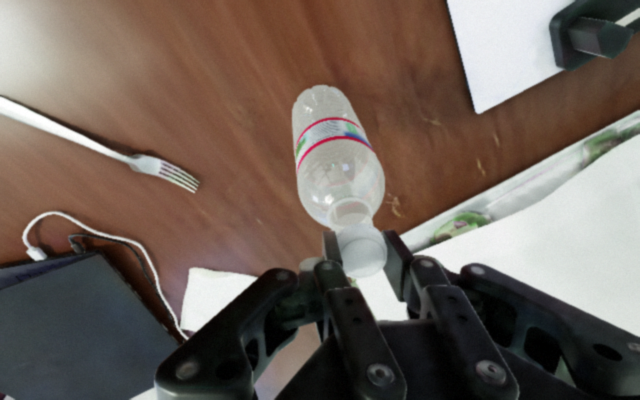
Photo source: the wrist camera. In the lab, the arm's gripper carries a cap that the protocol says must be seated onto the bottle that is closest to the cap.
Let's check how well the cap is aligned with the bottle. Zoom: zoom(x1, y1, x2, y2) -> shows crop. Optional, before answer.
zoom(290, 180, 390, 280)
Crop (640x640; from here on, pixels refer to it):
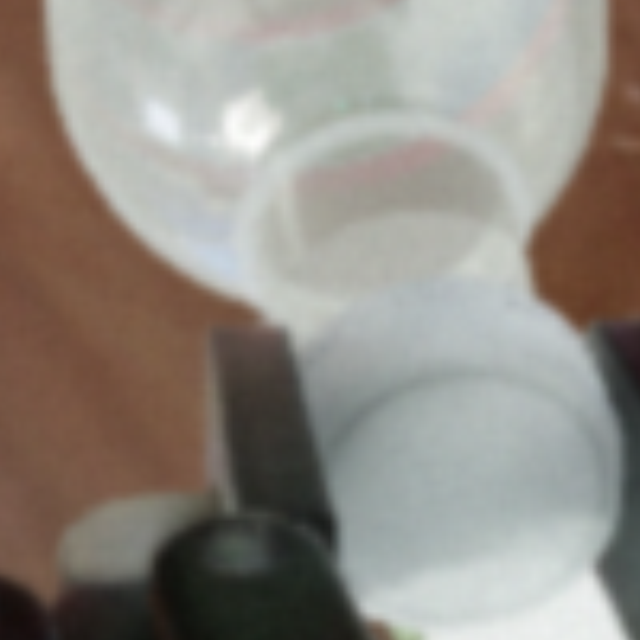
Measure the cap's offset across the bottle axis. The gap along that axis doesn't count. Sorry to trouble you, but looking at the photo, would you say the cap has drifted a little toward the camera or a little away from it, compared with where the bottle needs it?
toward
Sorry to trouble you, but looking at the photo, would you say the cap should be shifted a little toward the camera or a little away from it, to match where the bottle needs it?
away
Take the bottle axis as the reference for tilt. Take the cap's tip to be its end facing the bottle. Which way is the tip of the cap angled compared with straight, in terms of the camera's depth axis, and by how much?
Away from the camera, 14°
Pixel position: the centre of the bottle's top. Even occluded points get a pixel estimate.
(404, 310)
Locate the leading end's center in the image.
(437, 423)
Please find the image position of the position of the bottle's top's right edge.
(533, 276)
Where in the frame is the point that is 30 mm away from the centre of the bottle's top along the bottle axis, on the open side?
(472, 556)
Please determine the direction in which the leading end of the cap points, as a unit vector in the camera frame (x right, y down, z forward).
[-0.05, -0.39, 0.92]
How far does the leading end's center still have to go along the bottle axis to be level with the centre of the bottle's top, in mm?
16.8 mm
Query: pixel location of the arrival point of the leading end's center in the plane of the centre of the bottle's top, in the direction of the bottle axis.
(401, 295)
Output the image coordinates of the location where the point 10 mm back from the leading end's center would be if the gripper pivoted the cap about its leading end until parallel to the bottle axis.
(461, 510)
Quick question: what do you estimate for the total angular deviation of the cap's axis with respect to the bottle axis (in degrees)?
14
